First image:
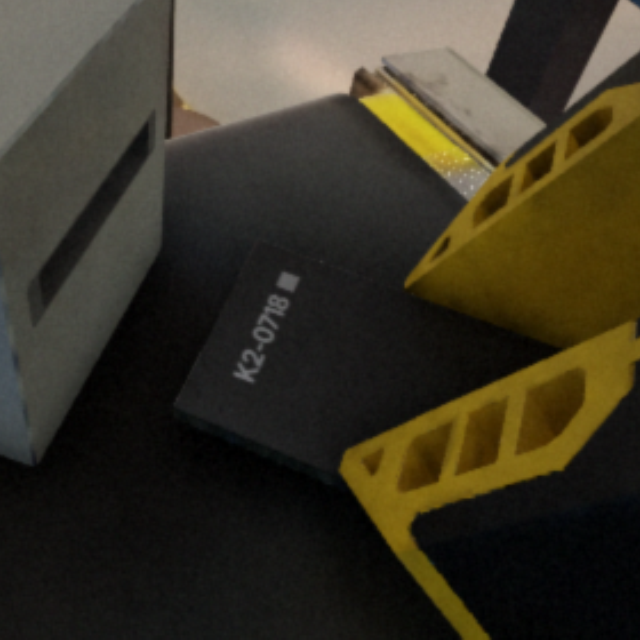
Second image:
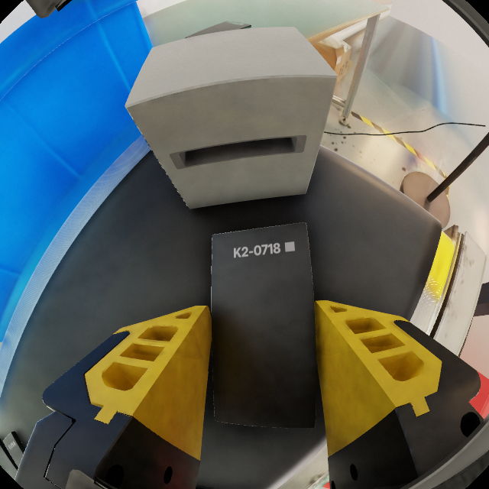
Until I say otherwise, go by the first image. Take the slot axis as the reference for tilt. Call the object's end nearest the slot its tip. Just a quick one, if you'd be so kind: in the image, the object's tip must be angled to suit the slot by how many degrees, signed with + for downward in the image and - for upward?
+4°
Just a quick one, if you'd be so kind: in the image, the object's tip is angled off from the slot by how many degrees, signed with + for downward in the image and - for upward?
-4°
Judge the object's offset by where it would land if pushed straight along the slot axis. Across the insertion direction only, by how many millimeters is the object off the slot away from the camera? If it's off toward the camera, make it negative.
+23.3 mm
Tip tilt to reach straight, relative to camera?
3° toward the camera.
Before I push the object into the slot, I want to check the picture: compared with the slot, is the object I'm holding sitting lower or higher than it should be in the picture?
lower
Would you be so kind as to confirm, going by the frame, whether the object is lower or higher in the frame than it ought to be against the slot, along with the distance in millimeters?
Lower, 15.5 mm
